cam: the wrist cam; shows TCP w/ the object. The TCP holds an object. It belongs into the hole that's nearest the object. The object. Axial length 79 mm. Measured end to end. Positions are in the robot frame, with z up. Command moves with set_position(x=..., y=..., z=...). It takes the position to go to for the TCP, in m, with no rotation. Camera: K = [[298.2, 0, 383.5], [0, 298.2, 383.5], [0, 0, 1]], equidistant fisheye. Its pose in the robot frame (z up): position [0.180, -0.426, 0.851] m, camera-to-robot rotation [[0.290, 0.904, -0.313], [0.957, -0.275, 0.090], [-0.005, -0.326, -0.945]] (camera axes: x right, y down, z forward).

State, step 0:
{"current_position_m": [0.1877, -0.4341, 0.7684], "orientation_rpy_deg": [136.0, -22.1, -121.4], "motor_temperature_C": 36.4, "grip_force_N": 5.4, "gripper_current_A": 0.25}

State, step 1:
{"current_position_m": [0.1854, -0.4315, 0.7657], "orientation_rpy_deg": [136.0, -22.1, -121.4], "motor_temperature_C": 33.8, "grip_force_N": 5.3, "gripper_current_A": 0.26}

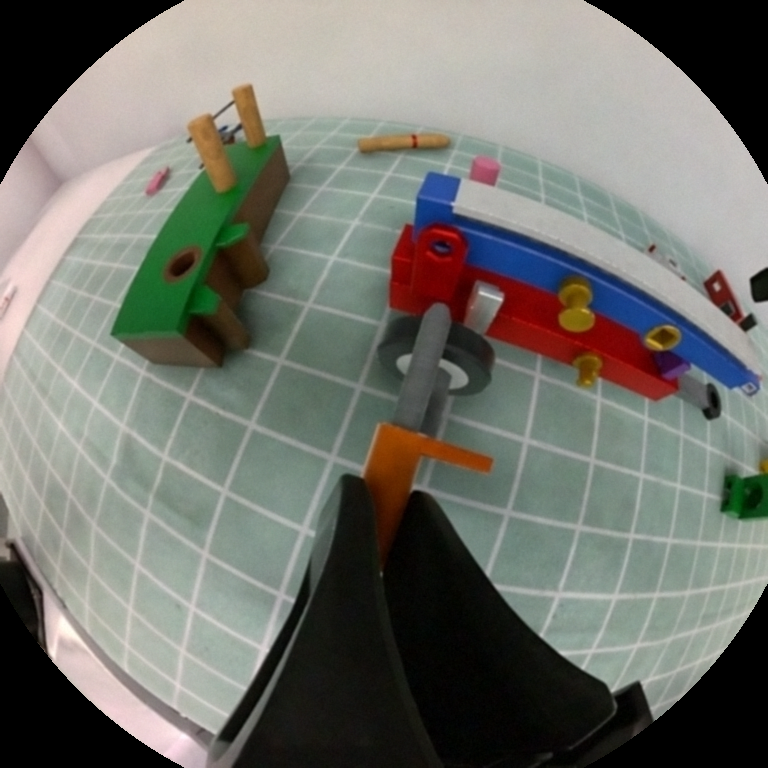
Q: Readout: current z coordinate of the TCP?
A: 0.7657

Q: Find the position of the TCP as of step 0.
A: [0.1877, -0.4341, 0.7684]

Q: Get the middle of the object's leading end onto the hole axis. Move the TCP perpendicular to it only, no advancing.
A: set_position(x=0.1824, y=-0.4360, z=0.7588)

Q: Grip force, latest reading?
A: 5.3 N
